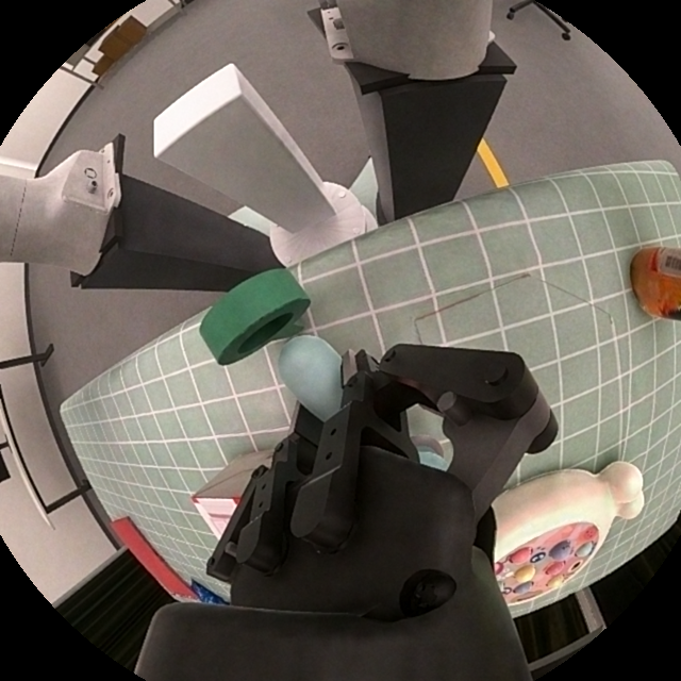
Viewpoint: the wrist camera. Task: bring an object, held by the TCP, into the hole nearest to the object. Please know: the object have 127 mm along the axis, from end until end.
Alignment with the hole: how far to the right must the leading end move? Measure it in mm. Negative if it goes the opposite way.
-6.7
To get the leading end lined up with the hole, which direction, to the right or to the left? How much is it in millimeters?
6.7 mm left
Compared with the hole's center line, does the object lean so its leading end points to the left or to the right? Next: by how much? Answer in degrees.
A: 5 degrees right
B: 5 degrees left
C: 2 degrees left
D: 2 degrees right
B
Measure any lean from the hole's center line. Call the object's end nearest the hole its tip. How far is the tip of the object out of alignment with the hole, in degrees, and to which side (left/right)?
5 degrees, left
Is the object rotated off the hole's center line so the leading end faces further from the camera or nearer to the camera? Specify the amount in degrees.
4 degrees further
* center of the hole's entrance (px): (265, 333)
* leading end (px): (287, 342)
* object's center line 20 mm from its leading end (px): (312, 371)
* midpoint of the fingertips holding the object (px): (336, 390)
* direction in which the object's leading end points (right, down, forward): [-0.67, -0.74, 0.09]
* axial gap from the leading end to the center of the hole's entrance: 11.0 mm
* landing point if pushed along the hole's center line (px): (275, 326)
